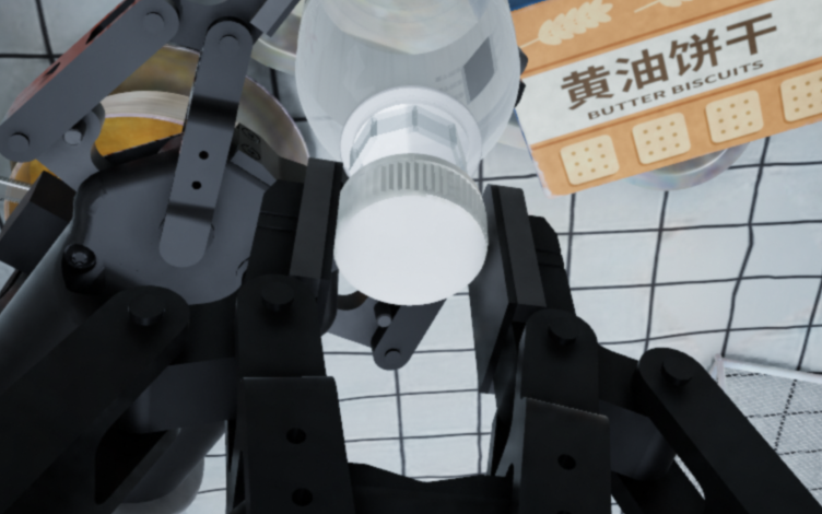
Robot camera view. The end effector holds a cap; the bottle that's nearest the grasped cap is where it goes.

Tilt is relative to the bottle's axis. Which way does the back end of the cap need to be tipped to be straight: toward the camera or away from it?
The back end needs to be tipped toward the camera.
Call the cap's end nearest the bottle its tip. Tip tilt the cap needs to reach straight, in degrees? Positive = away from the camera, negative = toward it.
+3°
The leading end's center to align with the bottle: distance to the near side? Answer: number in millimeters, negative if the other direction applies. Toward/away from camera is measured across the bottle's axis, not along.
+1.5
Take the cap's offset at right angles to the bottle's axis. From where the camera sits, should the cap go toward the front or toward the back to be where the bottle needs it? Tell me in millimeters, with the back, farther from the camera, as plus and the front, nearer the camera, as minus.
-1.5 mm
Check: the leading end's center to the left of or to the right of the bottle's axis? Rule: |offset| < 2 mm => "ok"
ok
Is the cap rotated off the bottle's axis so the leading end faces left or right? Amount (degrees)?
Right, 1 deg
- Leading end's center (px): (410, 211)
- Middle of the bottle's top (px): (408, 177)
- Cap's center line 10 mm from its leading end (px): (410, 245)
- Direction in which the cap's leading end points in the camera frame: [-0.06, -0.60, 0.80]
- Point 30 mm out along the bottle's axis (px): (411, 271)
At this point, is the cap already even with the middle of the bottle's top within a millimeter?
No
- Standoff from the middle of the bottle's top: 9.9 mm
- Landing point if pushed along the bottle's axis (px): (409, 183)
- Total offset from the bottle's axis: 1.5 mm
